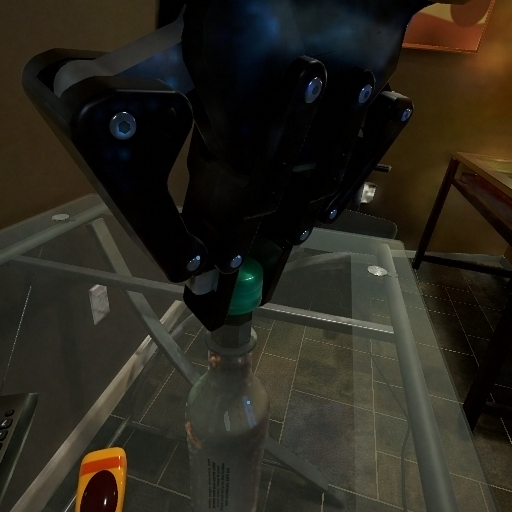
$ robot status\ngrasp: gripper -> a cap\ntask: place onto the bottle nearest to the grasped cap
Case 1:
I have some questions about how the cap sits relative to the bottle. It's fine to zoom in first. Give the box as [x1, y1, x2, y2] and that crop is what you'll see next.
[200, 260, 300, 360]
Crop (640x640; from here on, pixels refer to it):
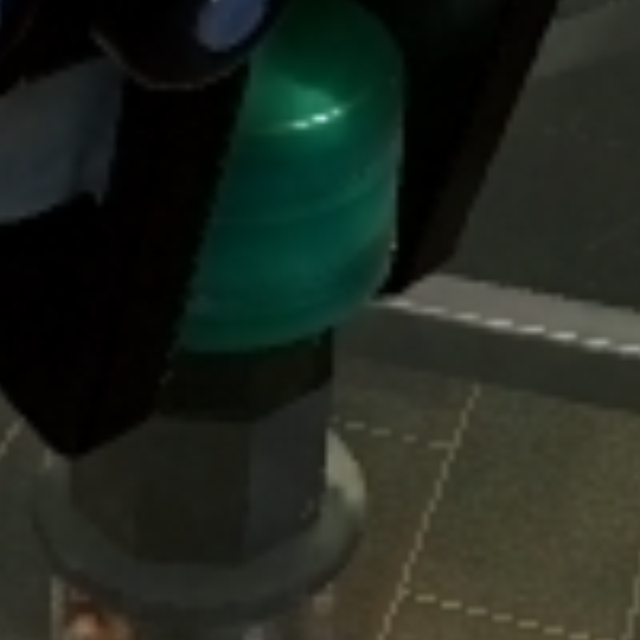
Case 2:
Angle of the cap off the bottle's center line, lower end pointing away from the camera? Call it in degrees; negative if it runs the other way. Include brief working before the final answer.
If it were straight, the cap would be seen about 55° from end-on
It's seen about 55° from end-on
Its upper end leans 55 - 55 = 0°
=> 0
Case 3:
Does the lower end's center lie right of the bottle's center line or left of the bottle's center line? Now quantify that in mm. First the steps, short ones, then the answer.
Lower end at (215, 244), bottle at (206, 338)
Gap along the axis ≈ 9.7 mm
Pushed straight on, it lands at (210, 352)
Its miss has a component of 4.4 px right
Scale that way ≈ 13.32 px/mm
Offset = 4.4 / 13.32 = 0.3 mm
=> right, 0.3 mm
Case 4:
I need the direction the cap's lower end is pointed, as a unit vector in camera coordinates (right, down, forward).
[-0.07, 0.88, 0.46]
